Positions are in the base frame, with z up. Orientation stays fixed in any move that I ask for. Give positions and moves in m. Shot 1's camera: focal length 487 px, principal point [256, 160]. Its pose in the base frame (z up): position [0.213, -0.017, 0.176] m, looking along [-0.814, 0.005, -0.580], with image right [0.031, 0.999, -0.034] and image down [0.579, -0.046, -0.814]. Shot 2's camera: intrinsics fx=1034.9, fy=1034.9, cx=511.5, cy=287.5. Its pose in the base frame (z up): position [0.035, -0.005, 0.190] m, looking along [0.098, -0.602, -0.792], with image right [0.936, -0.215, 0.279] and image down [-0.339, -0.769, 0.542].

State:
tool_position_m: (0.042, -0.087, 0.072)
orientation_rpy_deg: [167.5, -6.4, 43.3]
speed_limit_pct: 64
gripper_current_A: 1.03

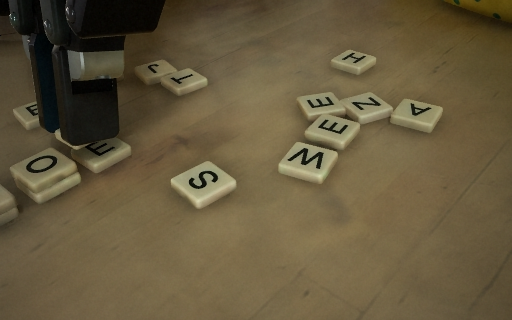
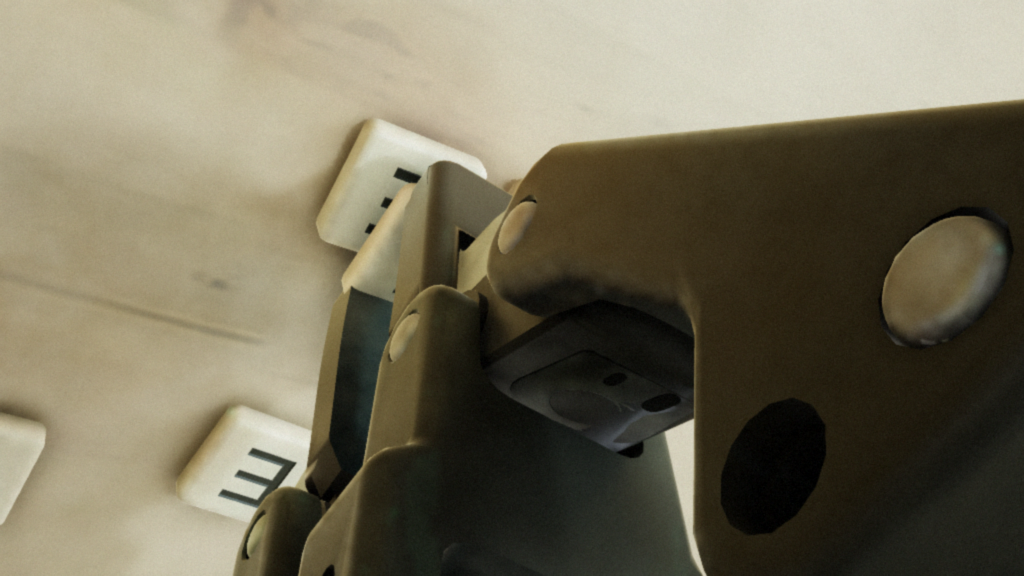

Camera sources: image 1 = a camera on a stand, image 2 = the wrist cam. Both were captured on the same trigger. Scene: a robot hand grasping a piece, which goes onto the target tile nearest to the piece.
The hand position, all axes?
(0.042, -0.087, 0.072)
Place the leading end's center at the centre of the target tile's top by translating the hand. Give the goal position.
(0.041, -0.083, 0.065)
